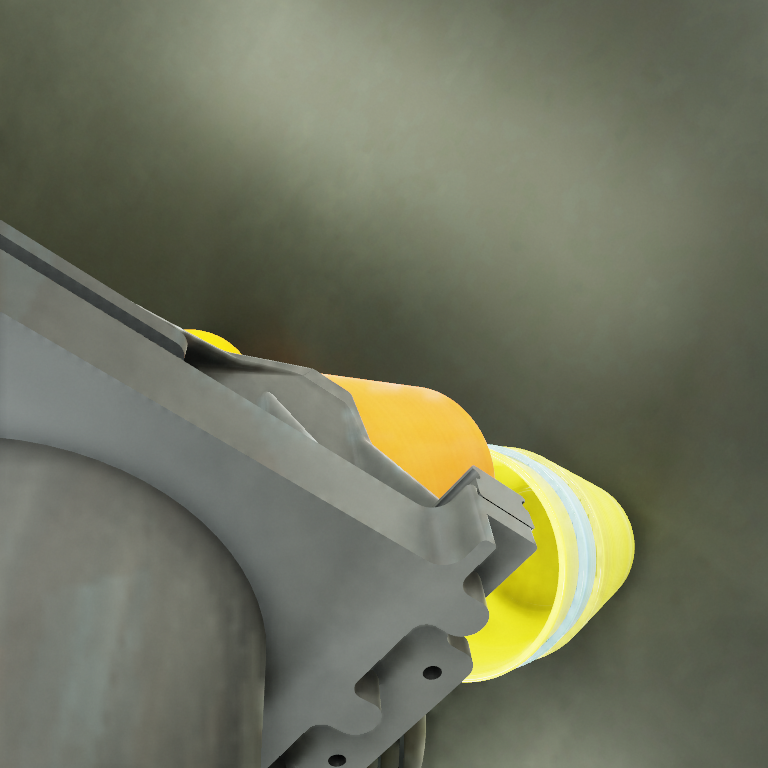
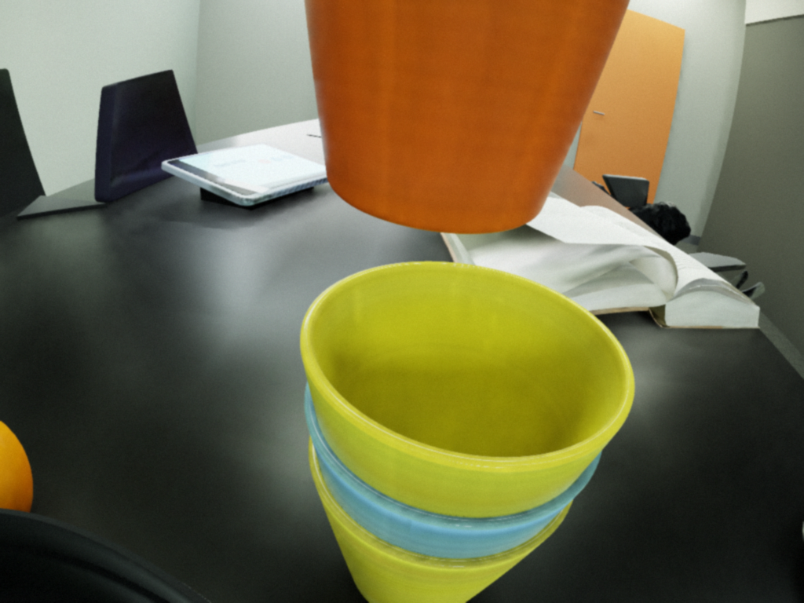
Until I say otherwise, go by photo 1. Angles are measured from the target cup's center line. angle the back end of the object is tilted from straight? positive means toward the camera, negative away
-5°
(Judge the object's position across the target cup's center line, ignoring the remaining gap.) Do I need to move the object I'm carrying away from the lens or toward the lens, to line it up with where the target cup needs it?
I need to move it away from the lens.
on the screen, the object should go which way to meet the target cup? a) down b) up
a
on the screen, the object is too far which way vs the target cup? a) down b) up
b
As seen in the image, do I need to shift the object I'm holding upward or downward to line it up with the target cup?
downward
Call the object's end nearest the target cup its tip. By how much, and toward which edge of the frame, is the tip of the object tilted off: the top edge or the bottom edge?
9° toward the top edge
